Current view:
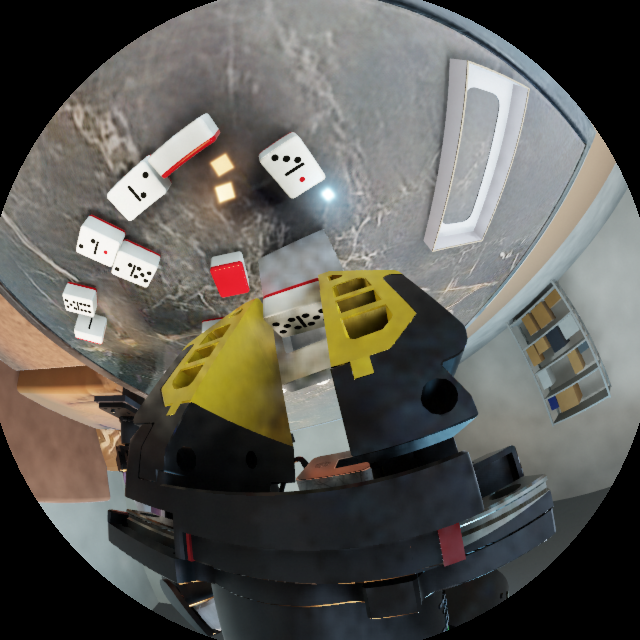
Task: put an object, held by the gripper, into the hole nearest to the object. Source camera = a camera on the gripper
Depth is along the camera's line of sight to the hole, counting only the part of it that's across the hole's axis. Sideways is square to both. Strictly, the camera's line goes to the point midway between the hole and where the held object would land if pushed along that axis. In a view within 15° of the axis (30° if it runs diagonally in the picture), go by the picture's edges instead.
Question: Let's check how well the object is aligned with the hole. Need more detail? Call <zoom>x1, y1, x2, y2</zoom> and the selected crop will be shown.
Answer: <zoom>250, 260, 390, 400</zoom>
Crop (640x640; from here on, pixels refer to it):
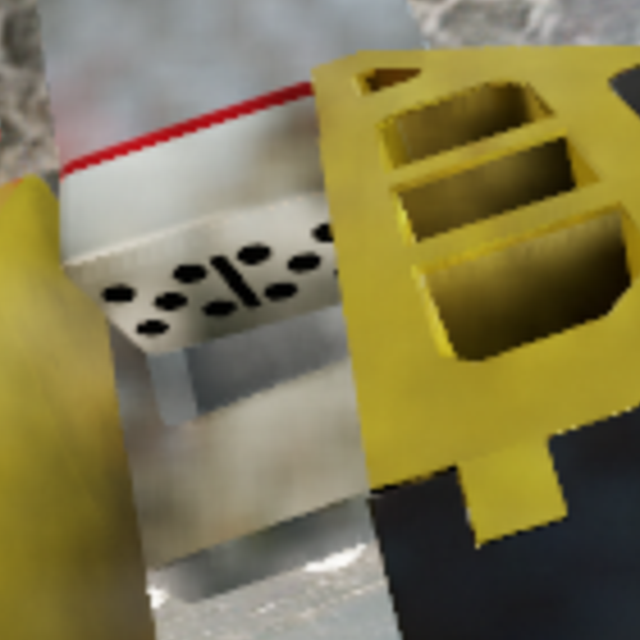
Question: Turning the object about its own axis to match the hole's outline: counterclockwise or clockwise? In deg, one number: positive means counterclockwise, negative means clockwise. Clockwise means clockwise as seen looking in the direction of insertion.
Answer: +7
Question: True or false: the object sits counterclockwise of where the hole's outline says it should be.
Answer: False.
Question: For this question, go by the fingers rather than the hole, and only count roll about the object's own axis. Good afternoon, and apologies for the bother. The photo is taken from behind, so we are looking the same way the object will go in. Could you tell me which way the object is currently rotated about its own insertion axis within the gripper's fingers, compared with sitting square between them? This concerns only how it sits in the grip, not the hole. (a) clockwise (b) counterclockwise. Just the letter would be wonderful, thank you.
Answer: a
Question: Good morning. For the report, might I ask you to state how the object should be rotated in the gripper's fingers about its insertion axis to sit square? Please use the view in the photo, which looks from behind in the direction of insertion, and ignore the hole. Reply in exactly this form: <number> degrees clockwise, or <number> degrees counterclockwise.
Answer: 2 degrees counterclockwise
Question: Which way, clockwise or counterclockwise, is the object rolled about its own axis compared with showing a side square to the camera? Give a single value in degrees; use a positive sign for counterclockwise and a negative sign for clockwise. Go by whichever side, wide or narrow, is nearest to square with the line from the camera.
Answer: -23
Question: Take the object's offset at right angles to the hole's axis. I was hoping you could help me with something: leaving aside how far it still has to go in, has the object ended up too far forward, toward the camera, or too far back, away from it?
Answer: back
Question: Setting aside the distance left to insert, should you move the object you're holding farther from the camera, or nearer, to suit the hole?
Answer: Nearer
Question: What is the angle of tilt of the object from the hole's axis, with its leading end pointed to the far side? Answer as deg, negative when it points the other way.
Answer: -1
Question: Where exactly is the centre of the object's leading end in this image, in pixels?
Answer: (264, 276)
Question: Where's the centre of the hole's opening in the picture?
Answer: (284, 304)
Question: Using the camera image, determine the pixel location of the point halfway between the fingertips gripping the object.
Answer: (195, 163)
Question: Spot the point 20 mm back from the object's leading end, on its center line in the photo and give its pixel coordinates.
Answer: (195, 179)
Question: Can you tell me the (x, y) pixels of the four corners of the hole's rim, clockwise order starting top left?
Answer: (134, 294), (402, 180), (454, 315), (162, 430)
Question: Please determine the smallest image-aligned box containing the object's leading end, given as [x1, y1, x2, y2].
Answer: [143, 190, 401, 362]
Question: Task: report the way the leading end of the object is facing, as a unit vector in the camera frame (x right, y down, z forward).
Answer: [0.29, 0.46, 0.84]
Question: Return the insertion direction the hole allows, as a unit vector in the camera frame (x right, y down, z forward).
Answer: [0.31, 0.43, 0.85]
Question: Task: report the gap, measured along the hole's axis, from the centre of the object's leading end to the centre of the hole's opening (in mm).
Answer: 1 mm
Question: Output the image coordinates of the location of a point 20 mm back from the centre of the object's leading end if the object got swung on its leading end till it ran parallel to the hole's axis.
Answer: (190, 184)
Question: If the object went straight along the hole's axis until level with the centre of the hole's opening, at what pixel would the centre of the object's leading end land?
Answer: (267, 279)
